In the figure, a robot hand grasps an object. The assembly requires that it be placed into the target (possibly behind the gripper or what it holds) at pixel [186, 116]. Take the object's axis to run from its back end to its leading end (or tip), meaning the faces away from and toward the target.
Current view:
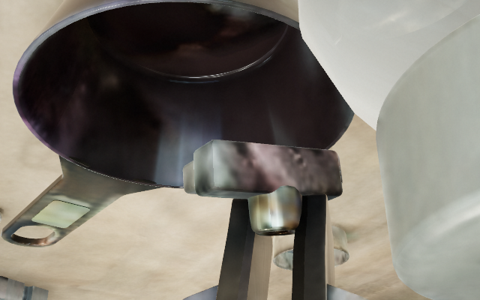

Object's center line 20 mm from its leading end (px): x=263, y=234
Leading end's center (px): x=257, y=157
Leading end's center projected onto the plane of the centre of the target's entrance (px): x=255, y=114
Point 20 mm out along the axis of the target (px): x=183, y=182

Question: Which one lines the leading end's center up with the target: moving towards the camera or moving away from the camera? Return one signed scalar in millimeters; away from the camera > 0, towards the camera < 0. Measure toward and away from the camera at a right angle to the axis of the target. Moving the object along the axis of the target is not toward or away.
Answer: +0.9

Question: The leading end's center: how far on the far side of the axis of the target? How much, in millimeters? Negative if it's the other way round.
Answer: -0.9

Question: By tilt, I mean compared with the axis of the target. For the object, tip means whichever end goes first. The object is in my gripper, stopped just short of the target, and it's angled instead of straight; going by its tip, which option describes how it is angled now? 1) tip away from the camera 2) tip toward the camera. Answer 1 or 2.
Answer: 2

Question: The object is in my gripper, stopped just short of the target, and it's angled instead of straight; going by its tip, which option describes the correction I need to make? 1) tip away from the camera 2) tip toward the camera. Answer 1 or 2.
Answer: 1

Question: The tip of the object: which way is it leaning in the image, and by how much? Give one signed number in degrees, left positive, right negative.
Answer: 3.9°

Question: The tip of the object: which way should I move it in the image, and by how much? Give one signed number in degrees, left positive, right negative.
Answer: -3.9°
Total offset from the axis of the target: 18.7 mm
